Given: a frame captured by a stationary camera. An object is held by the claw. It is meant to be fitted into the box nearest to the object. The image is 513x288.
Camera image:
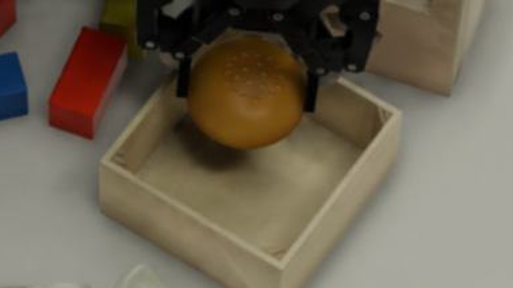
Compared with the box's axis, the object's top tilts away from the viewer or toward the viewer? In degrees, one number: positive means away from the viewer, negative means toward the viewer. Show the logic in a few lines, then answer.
If it were straight, the object would be seen about 31° from end-on
It's seen about 28° from end-on
Its top leans 31 - 28 = 3° toward the viewer, so its bottom points away from the viewer
Answer: -3

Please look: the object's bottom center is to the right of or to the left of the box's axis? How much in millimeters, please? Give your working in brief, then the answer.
Bottom at (246, 95), box at (252, 136)
Gap along the axis ≈ 7.5 mm
Pushed straight in, it lands at (245, 101)
Its miss has a component of 8.5 px to the left
Scale that way ≈ 1.67 px/mm
Offset = 8.5 / 1.67 = 5.1 mm
Answer: left, 5.1 mm

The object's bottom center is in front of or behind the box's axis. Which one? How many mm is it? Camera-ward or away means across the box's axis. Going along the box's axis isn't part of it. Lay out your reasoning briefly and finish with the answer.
Bottom at (246, 95), box at (252, 136)
Gap along the axis ≈ 7.5 mm
Pushed straight in, it lands at (245, 101)
Its miss has a component of 34.8 px away from the viewer
Scale that way ≈ 1.44 px/mm
Offset = 34.8 / 1.44 = 24.2 mm
Answer: behind, 24.2 mm

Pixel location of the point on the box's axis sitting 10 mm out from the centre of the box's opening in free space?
(253, 128)

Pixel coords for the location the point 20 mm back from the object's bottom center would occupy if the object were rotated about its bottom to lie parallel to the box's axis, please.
(246, 77)
